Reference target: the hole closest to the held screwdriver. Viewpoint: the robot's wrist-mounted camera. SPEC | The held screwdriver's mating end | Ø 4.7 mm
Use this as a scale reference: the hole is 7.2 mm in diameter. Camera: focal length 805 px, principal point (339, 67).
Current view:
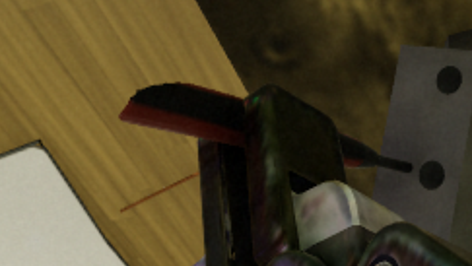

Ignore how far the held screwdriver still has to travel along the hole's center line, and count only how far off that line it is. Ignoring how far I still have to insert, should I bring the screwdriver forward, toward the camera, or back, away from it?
I should bring it forward.
